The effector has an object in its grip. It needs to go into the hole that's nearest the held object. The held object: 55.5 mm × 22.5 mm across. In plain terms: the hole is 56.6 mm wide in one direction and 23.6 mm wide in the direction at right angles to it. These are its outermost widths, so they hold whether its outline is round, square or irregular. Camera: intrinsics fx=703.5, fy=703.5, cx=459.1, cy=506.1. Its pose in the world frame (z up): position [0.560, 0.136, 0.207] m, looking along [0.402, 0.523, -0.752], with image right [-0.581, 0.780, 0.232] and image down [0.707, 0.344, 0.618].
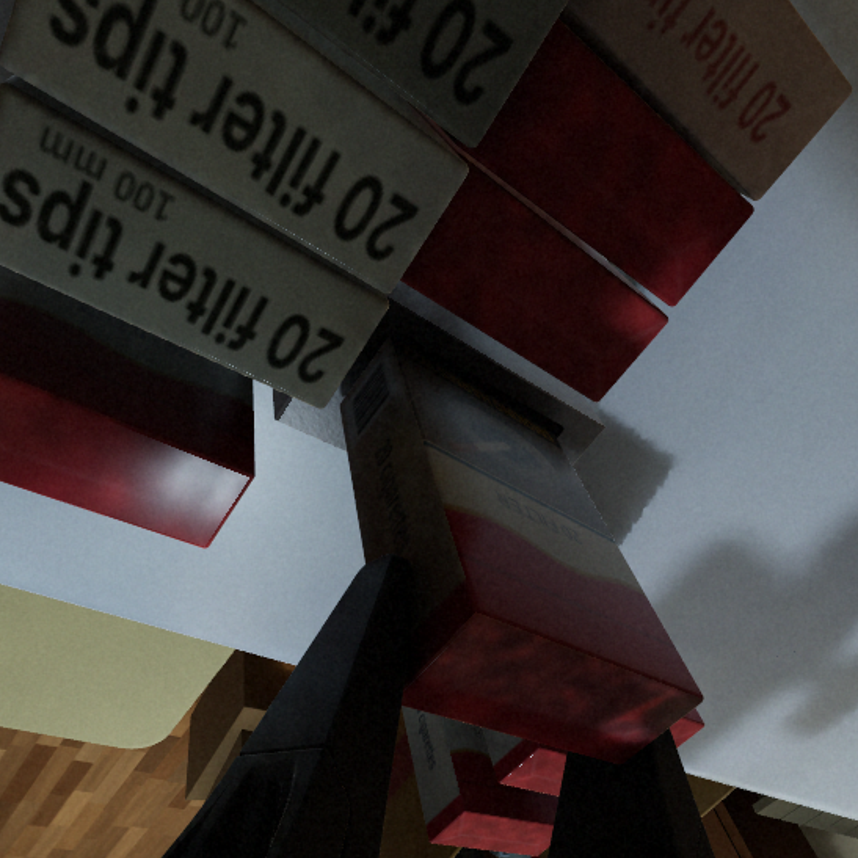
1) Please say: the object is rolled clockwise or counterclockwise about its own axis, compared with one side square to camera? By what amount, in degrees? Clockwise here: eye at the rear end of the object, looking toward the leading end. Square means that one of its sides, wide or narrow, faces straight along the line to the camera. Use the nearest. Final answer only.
Counterclockwise, 34.4 degrees
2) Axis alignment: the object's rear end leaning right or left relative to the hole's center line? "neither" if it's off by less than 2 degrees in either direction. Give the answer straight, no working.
neither
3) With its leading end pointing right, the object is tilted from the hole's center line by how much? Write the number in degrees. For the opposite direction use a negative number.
1.2
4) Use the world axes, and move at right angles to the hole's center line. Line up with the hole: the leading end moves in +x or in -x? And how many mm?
-x, 1 mm
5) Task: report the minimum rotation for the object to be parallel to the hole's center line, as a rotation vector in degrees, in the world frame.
[-1, -1, 0]
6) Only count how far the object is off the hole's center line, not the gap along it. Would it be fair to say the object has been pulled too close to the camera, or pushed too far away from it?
pulled
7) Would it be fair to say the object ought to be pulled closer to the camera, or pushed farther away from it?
pushed
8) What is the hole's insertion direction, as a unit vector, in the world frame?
[0.00, 0.00, -1.00]
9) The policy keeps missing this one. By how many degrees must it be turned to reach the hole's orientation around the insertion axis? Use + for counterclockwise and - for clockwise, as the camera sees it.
1.5°
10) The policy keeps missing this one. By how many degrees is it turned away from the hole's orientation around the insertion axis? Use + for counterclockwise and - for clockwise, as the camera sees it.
-1.5°
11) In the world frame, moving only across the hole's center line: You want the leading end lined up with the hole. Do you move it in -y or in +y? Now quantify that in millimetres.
+y, 4 mm
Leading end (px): [452, 420]
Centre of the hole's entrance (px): [462, 418]
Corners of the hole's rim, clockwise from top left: [398, 331], [565, 427], [513, 488], [346, 407]
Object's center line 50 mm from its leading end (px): [502, 550]
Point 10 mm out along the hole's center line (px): [471, 439]
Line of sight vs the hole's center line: 34.7 degrees
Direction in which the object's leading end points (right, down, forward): [-0.21, -0.63, 0.75]
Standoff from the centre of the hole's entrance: 3 mm
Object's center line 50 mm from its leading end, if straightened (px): [506, 548]
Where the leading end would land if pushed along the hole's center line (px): [450, 414]
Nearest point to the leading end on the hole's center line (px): [464, 424]
